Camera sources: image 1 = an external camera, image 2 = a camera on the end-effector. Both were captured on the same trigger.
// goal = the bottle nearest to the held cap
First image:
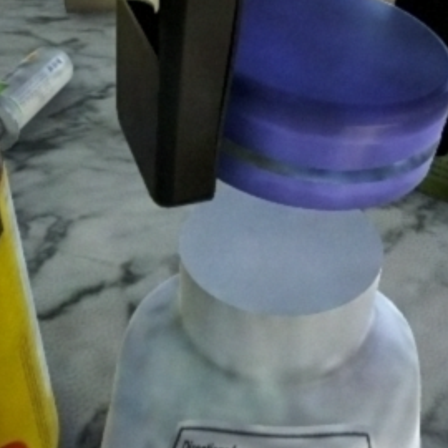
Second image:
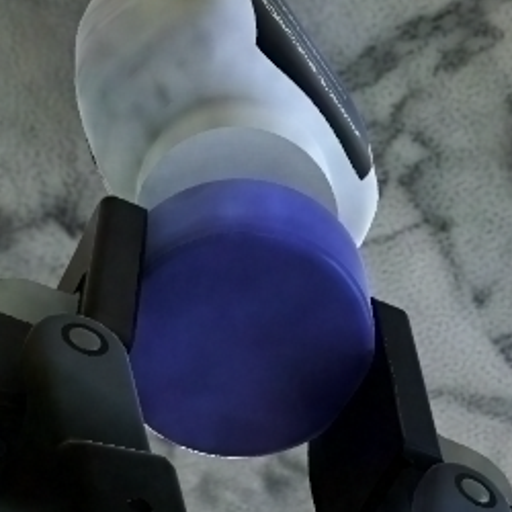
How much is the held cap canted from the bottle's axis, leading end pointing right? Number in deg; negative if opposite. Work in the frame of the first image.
-5
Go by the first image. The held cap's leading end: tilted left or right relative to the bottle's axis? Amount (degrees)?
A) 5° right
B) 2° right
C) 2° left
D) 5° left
D
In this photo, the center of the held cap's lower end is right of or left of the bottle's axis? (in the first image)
Right
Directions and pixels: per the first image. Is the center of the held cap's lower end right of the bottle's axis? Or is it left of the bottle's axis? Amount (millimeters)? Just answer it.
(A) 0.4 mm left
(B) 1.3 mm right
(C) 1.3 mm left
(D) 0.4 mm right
B
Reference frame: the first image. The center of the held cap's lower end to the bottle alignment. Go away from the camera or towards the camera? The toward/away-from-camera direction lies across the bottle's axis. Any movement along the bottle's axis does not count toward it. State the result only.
Away
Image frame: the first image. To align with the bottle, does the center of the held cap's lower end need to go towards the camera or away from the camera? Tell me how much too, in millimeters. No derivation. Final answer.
1.3 mm away
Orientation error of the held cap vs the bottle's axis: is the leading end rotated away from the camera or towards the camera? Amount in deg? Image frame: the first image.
4° away
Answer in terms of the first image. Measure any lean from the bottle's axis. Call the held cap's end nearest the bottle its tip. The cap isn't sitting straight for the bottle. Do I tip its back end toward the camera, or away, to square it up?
Away
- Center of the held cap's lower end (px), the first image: [302, 122]
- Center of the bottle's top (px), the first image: [282, 238]
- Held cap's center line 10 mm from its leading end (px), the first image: [314, 64]
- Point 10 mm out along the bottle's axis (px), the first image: [287, 192]
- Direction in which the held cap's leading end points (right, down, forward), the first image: [-0.20, 0.78, 0.60]
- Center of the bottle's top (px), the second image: [236, 227]
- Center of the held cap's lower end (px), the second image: [238, 296]
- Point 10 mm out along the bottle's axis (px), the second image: [237, 249]
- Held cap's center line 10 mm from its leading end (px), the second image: [239, 331]
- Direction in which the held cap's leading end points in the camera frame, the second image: [0.01, -0.46, 0.89]
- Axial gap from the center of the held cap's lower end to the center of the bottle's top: 24.2 mm
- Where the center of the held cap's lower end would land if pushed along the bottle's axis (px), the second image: [234, 237]
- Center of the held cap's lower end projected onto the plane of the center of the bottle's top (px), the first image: [290, 244]
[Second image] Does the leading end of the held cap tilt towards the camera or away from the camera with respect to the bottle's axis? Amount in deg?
6° towards
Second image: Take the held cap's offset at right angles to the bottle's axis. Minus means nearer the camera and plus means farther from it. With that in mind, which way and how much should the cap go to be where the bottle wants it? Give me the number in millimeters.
-1.8 mm
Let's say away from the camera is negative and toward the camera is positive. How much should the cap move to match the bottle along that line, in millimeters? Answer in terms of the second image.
+1.8 mm
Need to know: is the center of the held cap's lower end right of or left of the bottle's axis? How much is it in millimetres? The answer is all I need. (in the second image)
0.5 mm left
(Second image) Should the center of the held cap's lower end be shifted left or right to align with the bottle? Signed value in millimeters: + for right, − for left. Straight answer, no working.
0.5
